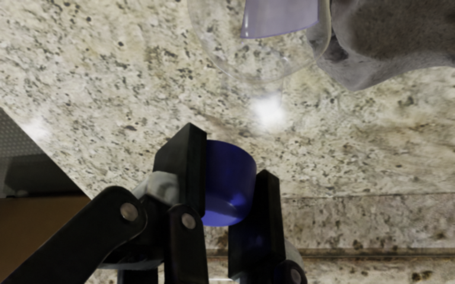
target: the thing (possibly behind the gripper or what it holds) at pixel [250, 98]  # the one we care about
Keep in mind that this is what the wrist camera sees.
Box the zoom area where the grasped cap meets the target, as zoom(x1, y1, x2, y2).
zoom(120, 60, 340, 280)
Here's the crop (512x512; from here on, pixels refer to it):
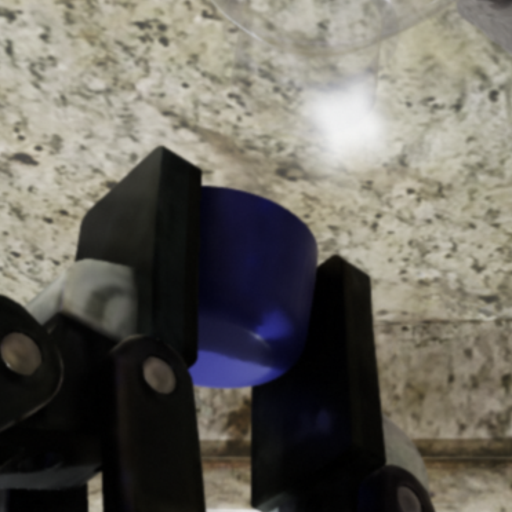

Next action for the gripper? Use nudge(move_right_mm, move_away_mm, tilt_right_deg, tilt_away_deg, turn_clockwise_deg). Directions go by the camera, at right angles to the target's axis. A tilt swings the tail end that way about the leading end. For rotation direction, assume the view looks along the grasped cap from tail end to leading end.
nudge(9.6, -5.9, 1, 0, 0)

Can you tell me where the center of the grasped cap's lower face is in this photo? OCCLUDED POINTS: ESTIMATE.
(222, 242)

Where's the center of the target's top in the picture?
(302, 90)

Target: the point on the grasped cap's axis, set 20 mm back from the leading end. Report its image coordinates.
(202, 351)

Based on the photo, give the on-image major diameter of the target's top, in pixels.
147 px

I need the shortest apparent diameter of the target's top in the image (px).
98 px

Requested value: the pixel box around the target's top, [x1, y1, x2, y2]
[230, 38, 376, 137]

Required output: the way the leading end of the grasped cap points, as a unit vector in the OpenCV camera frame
[0.14, -0.80, 0.59]

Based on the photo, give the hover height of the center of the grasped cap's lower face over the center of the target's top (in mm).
29.6 mm

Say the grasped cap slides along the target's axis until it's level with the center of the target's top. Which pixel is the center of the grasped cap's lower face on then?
(245, 104)
